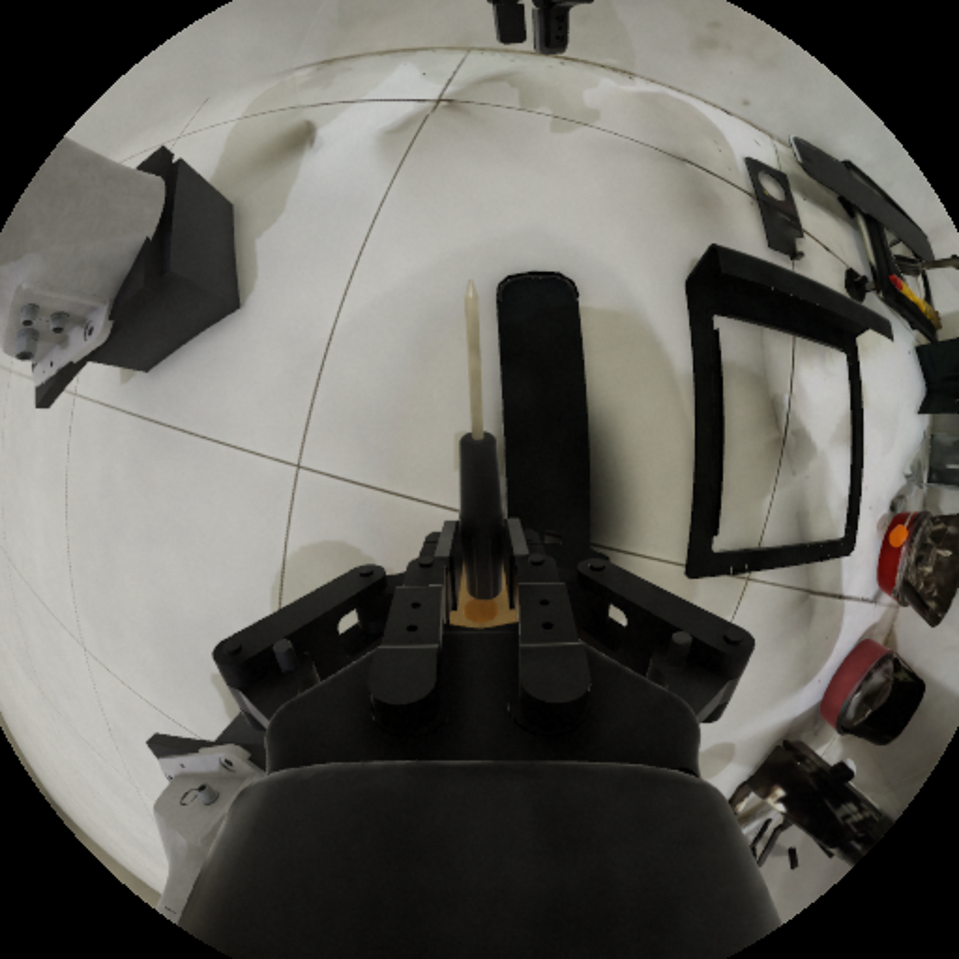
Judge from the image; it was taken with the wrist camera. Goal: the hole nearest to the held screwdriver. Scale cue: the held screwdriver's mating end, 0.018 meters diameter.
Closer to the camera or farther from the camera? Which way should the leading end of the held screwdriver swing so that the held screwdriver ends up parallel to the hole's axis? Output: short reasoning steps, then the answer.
If it were straight, the held screwdriver would be seen about 47° from end-on
It's seen about 39° from end-on
Its tail end leans 47 - 39 = 8° closer to the camera, so its leading end points farther from the camera
=> closer
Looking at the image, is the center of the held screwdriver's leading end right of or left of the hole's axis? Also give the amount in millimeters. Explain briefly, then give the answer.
Leading end at (484, 589), hole at (480, 609)
Gap along the axis ≈ 20.9 mm
Pushed straight in, it lands at (485, 618)
Its miss has a component of 4.6 px right
Scale that way ≈ 1.9 px/mm
Offset = 4.6 / 1.9 = 2.4 mm
=> 2.4 mm right
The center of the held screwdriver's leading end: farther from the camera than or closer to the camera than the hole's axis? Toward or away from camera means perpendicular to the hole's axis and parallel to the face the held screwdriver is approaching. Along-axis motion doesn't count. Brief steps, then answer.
Leading end at (484, 589), hole at (480, 609)
Gap along the axis ≈ 20.9 mm
Pushed straight in, it lands at (485, 618)
Its miss has a component of 8.5 px closer to the camera
Scale that way ≈ 1.35 px/mm
Offset = 8.5 / 1.35 = 6.3 mm
=> closer
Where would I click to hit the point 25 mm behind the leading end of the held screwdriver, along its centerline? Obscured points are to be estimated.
(482, 553)
